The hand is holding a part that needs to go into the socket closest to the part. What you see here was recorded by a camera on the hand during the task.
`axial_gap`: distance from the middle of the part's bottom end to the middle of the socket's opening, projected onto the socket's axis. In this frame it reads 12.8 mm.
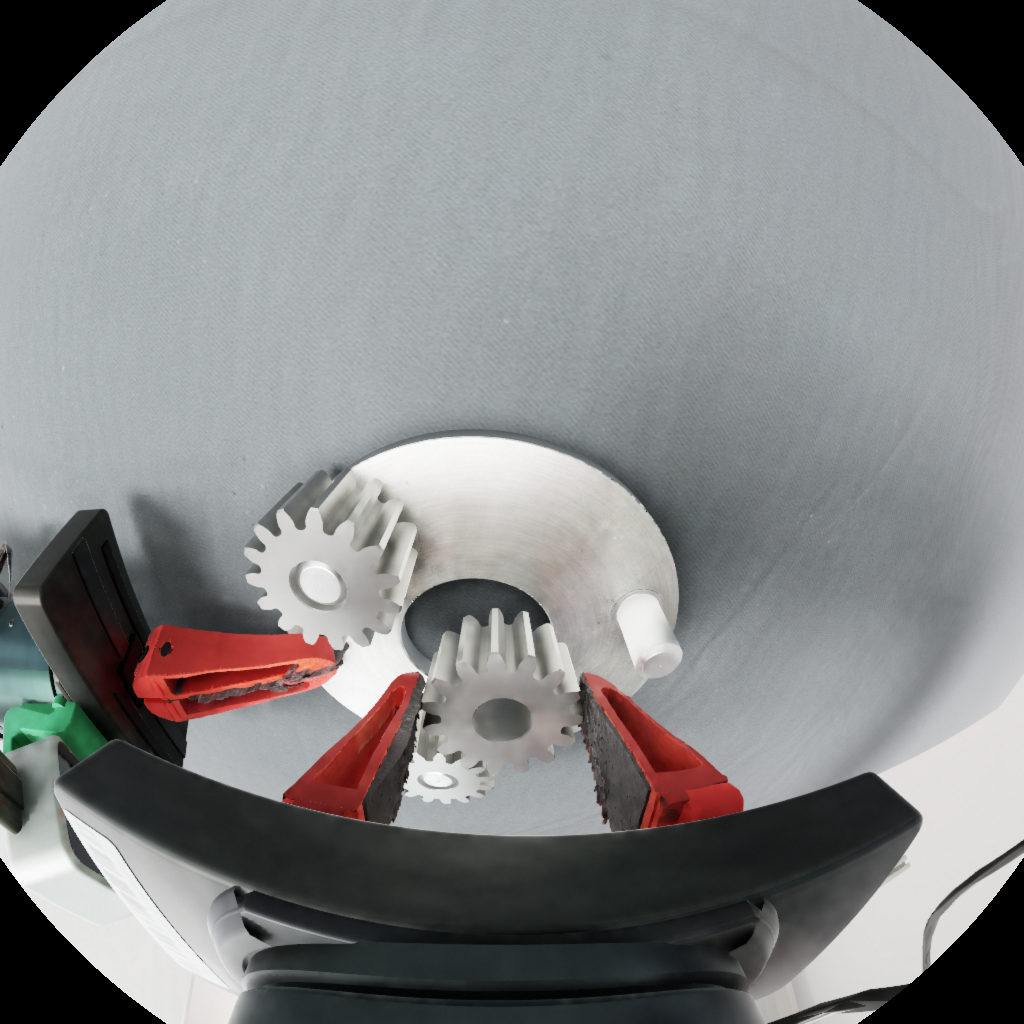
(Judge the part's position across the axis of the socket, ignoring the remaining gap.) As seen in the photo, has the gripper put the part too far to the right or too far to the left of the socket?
It has put it too far to the right.
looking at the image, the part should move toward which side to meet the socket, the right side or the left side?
the left side
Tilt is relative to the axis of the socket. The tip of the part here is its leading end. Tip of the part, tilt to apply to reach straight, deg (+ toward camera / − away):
14.0°
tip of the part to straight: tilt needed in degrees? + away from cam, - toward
-14.0°
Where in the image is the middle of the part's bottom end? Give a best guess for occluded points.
(501,669)
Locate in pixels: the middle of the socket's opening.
(476,641)
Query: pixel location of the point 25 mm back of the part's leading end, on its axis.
(502,720)
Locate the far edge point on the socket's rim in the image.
(477,690)
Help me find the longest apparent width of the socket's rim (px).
153 px
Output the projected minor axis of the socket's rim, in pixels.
110 px
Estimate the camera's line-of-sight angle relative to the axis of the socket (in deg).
43.3°
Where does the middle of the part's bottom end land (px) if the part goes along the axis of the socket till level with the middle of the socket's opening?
(500,641)
